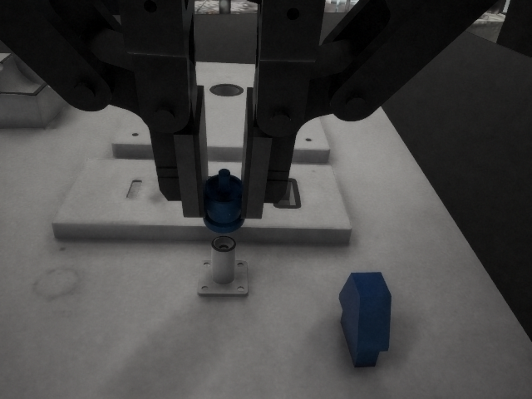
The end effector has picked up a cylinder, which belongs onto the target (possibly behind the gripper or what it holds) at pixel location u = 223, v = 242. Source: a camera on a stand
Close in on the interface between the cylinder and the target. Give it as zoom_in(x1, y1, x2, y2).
zoom_in(150, 100, 300, 250)
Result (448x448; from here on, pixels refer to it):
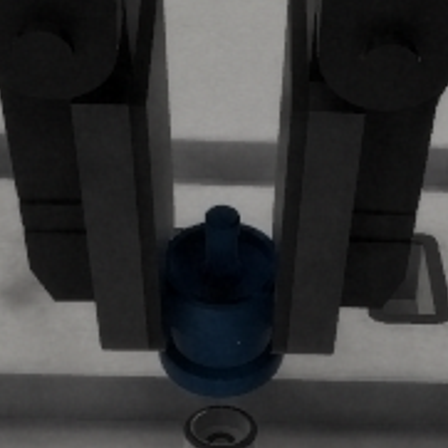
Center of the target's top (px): (221, 425)
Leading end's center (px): (221, 352)
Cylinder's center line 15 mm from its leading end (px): (222, 262)
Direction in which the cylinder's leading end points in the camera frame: [-0.07, 0.67, 0.74]
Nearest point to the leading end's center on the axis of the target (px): (221, 382)
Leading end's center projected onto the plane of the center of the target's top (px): (221, 395)
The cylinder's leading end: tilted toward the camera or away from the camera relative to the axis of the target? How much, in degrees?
14° away
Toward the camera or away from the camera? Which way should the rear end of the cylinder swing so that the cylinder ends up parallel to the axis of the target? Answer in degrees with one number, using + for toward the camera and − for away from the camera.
-14
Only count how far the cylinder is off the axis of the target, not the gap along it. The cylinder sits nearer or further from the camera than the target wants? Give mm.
Further, 6 mm.
